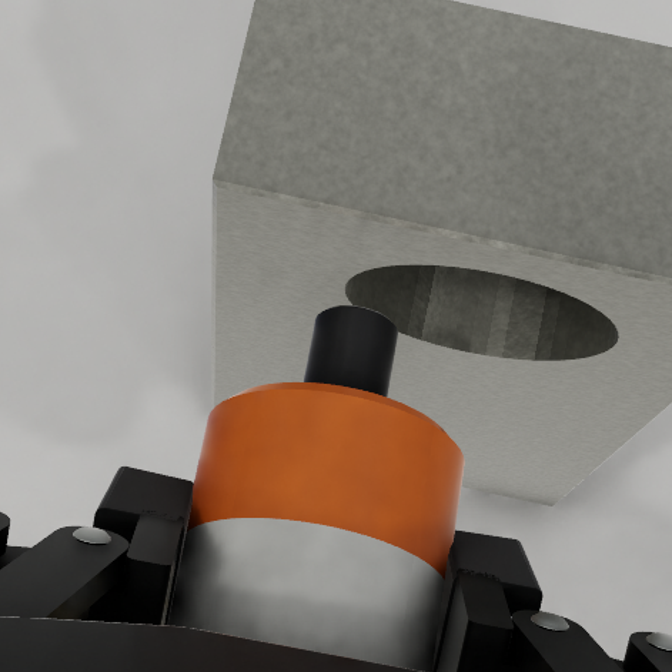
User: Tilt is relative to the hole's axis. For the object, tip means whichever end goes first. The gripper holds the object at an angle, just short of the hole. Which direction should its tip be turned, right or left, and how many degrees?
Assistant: Right, 2 degrees

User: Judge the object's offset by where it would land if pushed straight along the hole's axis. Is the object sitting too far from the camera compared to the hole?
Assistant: No

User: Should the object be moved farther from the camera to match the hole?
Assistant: Yes

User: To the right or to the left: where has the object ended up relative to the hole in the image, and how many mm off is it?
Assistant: To the left, 13.3 mm

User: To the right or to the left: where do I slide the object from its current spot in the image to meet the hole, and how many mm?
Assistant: To the right, 13.3 mm

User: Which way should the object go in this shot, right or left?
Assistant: It should go right.

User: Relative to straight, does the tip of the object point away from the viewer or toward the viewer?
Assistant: away

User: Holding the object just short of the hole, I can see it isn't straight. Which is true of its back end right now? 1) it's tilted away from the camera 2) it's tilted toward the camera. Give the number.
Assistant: 2

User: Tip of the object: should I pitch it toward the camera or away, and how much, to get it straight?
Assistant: Toward, 10°
